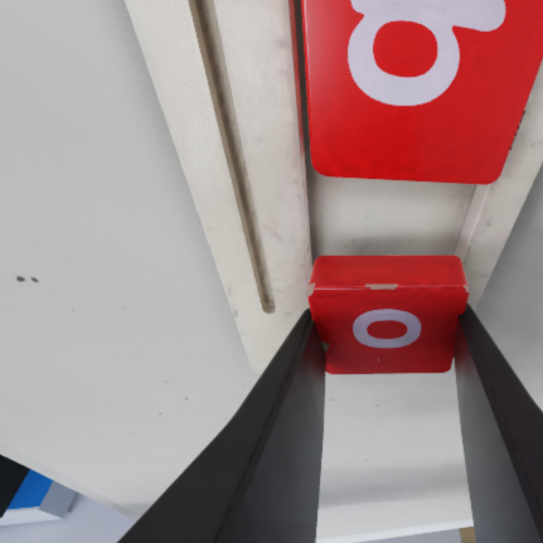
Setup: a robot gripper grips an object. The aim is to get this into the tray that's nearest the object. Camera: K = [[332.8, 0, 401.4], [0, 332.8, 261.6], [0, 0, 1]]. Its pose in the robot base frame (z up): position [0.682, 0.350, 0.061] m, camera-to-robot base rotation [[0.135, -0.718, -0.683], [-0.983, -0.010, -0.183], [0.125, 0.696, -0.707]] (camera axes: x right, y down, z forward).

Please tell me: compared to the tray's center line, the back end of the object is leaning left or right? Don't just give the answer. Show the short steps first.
Leading end at [388, 304]
10 mm back along its center line: [388, 339]
If it were straight, that would be at [392, 340]
The difference has a component of 4.0 px left
At about 4.6 px/mm, that's 4.0 / 4.6 = 0.9 mm
Its back end leans asin(0.9 / 10) = 5° that way, so its leading end points right
Answer: Left

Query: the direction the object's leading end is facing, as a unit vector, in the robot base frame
[-0.03, -0.09, -1.00]

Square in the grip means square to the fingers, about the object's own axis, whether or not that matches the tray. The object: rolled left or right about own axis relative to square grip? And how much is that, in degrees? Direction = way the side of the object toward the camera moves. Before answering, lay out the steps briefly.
Across its leading end, its midline runs from [321, 304] to [453, 304]
Square in the fingers, that would run from [322, 307] to [453, 301]
So it's rolled about 3° right
Answer: Right, 3°

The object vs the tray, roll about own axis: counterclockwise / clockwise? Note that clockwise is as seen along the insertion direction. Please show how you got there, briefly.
Across its leading end, its midline runs from [321, 304] to [453, 304]
Matched to the tray, that would run from [321, 300] to [451, 308]
So it's rolled about 6° counterclockwise
Answer: Counterclockwise

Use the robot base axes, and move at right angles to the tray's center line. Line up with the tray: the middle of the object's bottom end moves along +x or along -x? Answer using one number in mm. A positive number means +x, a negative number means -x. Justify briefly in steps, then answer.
Move right ≈ -0.5 mm, along [0.18, -0.98, 0.00]
Move farther from the camera ≈ -1.7 mm, along [-0.98, -0.18, 0.00]
x: -0.5 × 0.18 + -1.7 × -0.98 = 1.6 mm
Answer: +1.6

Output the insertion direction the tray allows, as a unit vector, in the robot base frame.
[0.00, 0.00, -1.00]

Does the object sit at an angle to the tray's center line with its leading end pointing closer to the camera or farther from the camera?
Farther

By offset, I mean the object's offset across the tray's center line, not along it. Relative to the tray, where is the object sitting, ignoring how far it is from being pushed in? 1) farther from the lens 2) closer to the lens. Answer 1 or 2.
1

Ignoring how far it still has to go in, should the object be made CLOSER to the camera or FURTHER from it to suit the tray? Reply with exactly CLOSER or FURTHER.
CLOSER

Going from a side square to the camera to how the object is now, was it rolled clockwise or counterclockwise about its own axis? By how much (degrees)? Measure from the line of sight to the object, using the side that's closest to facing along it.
0°

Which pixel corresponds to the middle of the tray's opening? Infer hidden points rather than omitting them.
[384, 291]

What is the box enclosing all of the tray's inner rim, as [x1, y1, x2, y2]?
[299, 150, 497, 366]

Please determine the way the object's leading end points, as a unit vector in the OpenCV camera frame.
[-0.04, -0.67, 0.74]

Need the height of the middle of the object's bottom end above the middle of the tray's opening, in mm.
2.8 mm

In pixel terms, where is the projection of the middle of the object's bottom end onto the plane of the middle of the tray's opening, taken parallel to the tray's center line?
[386, 295]
